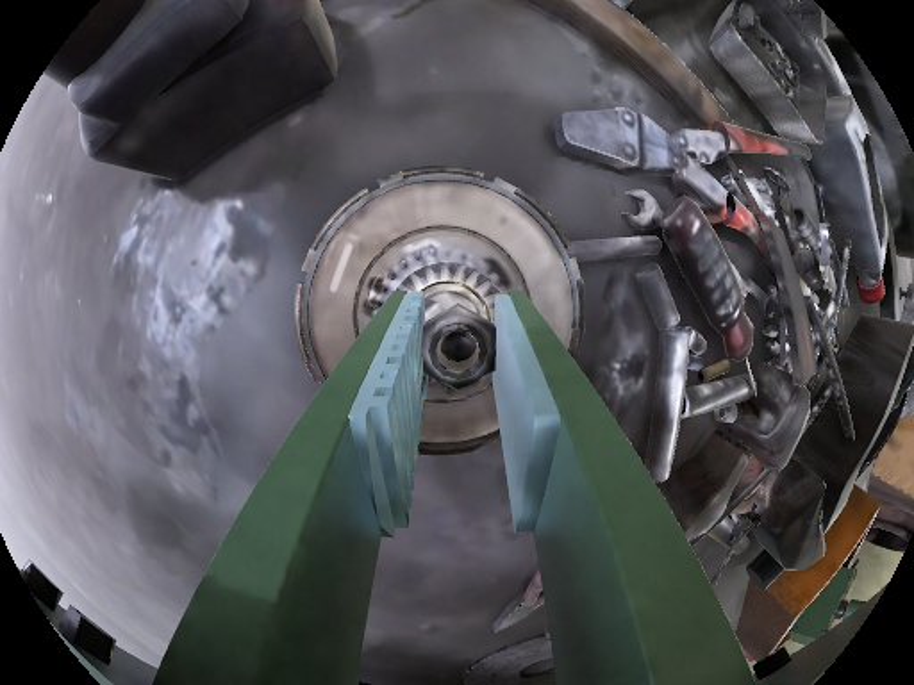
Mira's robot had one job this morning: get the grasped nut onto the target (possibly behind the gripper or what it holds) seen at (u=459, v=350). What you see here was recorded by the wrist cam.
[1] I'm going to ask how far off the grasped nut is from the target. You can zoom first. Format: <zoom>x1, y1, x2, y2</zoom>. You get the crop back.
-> <zoom>370, 260, 550, 440</zoom>
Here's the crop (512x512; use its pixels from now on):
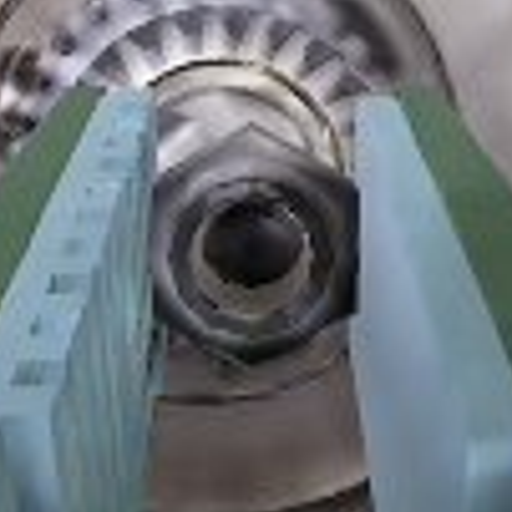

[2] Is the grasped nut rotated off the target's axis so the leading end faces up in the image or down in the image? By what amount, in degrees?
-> 0°

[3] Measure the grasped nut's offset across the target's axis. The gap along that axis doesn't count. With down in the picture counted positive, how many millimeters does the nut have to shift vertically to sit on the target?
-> 2 mm

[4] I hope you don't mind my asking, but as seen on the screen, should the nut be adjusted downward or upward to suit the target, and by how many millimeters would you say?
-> Downward, 2 mm

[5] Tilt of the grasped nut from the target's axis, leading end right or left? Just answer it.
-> Right

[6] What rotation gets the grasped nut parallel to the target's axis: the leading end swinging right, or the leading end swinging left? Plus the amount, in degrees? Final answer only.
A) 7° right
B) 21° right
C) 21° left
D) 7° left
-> D

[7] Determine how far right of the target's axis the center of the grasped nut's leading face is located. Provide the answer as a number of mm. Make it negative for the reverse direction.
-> 0

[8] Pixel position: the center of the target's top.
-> [254, 254]

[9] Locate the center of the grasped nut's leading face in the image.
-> [251, 235]

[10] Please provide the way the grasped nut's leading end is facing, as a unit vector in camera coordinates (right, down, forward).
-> [0.01, -0.21, 0.98]

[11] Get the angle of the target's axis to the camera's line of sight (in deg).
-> 15°

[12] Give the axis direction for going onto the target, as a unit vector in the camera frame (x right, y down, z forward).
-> [-0.10, -0.21, 0.97]

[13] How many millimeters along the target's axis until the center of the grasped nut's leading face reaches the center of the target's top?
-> Unclear from nearly end-on: about 0 to 6 mm. A look from the side would help.

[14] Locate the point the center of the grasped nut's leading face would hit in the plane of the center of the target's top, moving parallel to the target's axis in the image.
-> [249, 231]
